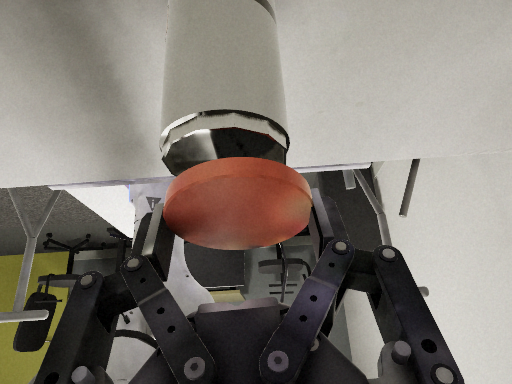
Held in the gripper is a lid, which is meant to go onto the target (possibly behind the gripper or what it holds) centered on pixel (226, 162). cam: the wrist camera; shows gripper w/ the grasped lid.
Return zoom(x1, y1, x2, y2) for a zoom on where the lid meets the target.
zoom(140, 0, 430, 290)
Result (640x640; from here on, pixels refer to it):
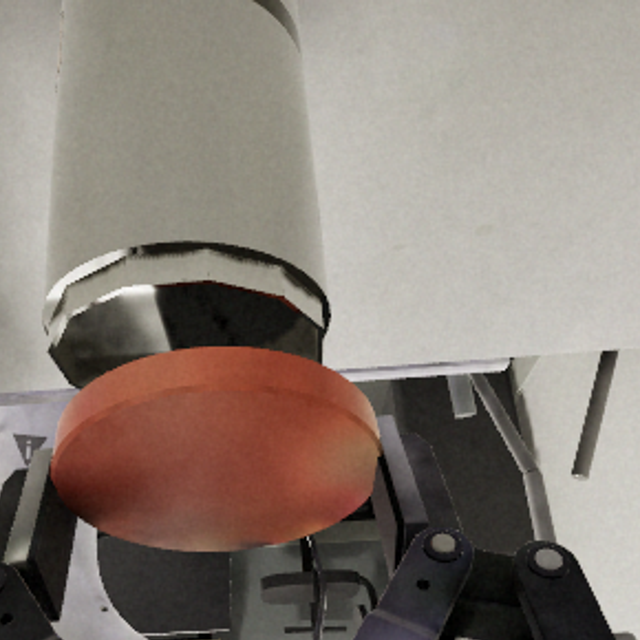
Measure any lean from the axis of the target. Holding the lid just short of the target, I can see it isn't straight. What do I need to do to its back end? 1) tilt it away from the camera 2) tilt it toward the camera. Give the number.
1
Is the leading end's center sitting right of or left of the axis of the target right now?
Right
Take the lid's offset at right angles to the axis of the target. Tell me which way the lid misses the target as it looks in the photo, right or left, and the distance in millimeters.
Right, 6.4 millimeters
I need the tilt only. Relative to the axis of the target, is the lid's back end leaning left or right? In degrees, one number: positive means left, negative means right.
0
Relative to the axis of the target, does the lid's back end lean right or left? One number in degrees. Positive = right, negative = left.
0
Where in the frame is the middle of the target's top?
(189, 358)
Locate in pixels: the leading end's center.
(218, 446)
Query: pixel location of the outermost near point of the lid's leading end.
(218, 346)
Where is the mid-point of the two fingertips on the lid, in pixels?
(220, 435)
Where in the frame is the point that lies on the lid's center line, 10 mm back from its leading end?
(220, 483)
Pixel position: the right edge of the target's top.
(324, 354)
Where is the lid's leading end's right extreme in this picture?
(374, 442)
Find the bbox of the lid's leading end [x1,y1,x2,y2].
[57, 345, 376, 517]
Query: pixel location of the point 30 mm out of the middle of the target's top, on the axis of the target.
(192, 470)
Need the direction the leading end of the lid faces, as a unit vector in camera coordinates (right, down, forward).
[-0.06, -0.83, 0.55]
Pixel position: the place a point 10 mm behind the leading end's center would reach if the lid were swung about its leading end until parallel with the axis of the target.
(220, 486)
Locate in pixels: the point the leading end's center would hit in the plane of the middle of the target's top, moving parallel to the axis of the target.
(215, 356)
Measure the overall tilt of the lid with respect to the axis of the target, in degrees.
10°
